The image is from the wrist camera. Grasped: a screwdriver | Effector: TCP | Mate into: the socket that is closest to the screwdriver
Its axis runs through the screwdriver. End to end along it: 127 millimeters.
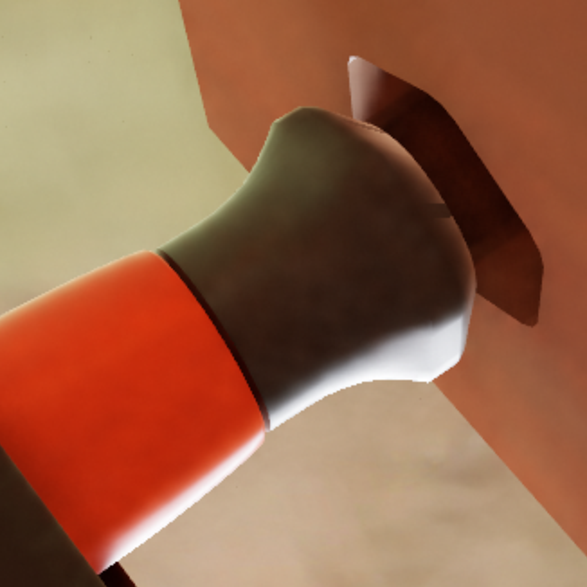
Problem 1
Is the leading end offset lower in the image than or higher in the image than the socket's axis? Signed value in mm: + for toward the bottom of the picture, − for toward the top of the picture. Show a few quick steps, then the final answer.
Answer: Leading end at (418, 210), socket at (441, 192)
Gap along the axis ≈ 1.7 mm
Pushed straight in, it lands at (441, 193)
Its miss has a component of 0.6 px toward the bottom of the picture
Scale that way ≈ 17.13 px/mm
Offset = 0.6 / 17.13 = 0.0 mm
So: 0.0
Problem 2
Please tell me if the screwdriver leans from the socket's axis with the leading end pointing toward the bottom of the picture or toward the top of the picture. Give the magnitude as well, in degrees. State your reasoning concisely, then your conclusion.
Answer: Leading end at (418, 210)
20 mm back along its center line: (126, 394)
If it were straight, that would be at (136, 410)
The difference has a component of 19.4 px toward the top of the picture
At about 18.08 px/mm, that's 19.4 / 18.08 = 1.1 mm
Its back end leans asin(1.1 / 20) = 3° that way, so its leading end points toward the bottom of the picture
So: Down, 3°
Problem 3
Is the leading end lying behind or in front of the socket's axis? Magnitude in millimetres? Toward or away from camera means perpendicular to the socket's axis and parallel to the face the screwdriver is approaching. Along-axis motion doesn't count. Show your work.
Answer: Leading end at (418, 210), socket at (441, 192)
Gap along the axis ≈ 1.7 mm
Pushed straight in, it lands at (441, 193)
Its miss has a component of 1.3 px away from the viewer
Scale that way ≈ 5.36 px/mm
Offset = 1.3 / 5.36 = 0.2 mm
So: Behind, 0.2 mm
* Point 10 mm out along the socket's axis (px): (305, 289)
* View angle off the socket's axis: 72°
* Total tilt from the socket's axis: 3°
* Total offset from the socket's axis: 0.3 mm
